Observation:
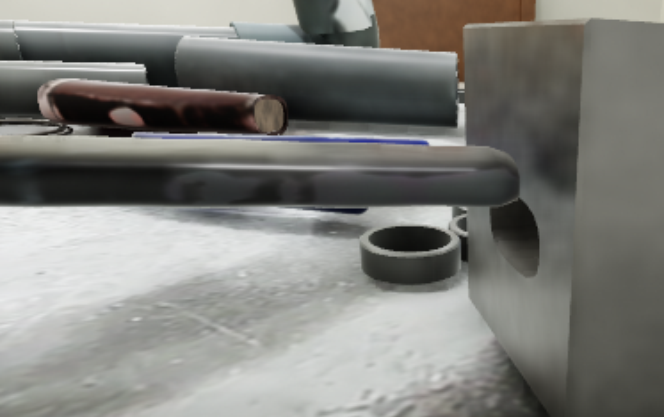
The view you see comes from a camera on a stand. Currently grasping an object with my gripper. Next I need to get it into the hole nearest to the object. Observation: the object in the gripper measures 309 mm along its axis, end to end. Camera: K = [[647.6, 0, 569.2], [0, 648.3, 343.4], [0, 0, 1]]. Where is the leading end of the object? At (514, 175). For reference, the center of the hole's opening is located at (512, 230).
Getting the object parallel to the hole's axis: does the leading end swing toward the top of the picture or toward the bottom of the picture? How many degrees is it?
2° up
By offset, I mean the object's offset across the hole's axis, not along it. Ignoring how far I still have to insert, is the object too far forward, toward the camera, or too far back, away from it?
It's too far forward.
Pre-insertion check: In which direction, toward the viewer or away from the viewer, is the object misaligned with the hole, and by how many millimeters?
Toward the viewer, 14.1 mm
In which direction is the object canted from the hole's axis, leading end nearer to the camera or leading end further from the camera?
nearer
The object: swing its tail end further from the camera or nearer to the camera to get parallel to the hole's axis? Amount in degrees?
9° nearer
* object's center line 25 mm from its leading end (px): (310, 172)
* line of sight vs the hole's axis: 74°
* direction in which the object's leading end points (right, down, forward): [0.97, -0.04, 0.22]
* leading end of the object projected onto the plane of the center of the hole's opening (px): (539, 174)
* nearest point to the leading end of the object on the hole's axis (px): (490, 231)
